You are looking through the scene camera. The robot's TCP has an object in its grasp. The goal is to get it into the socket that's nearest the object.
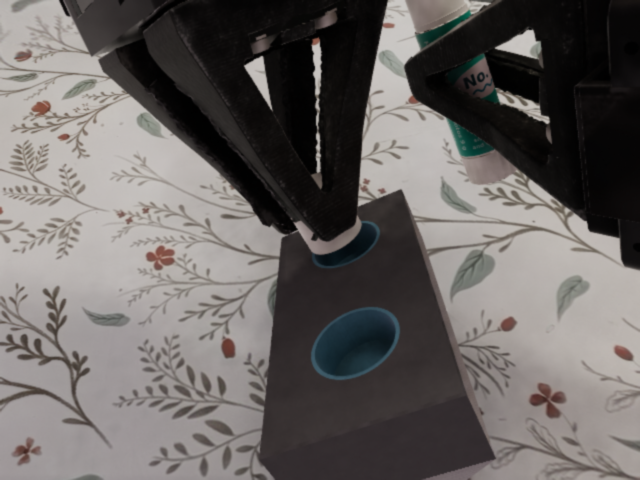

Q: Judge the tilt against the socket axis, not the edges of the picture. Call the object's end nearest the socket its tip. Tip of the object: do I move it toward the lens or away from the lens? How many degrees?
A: Away from the lens, 2°

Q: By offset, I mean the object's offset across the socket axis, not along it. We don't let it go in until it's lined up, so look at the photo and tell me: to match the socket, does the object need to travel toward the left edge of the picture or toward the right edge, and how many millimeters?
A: Toward the right edge, 1.7 mm

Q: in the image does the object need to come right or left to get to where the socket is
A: right

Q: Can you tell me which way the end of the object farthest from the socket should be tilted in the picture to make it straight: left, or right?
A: Right
